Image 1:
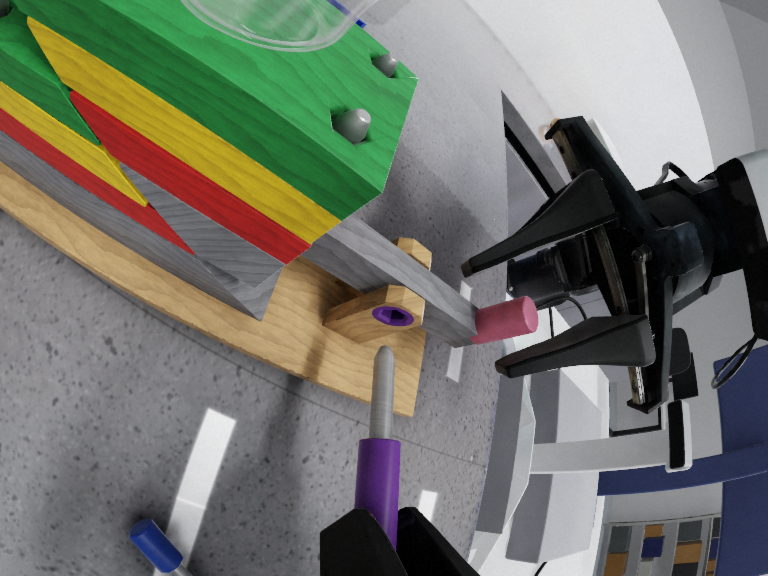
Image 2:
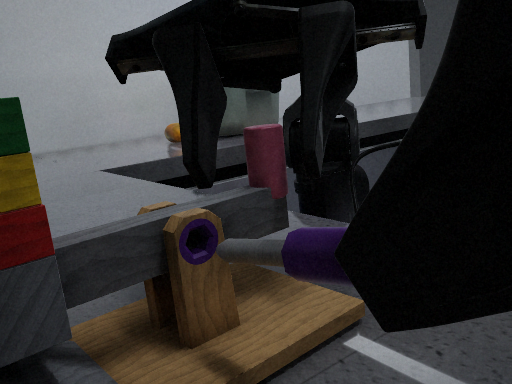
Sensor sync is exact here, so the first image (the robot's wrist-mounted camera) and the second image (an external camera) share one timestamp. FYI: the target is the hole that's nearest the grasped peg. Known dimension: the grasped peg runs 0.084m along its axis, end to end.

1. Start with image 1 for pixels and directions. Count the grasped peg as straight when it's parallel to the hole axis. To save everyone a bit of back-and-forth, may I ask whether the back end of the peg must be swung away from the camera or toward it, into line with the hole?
Away
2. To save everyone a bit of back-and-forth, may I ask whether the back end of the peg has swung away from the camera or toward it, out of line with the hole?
Toward
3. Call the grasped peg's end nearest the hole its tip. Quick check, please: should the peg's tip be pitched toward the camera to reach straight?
Yes
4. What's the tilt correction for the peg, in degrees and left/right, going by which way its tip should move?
8° right
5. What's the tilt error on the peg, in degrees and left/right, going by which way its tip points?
8° left
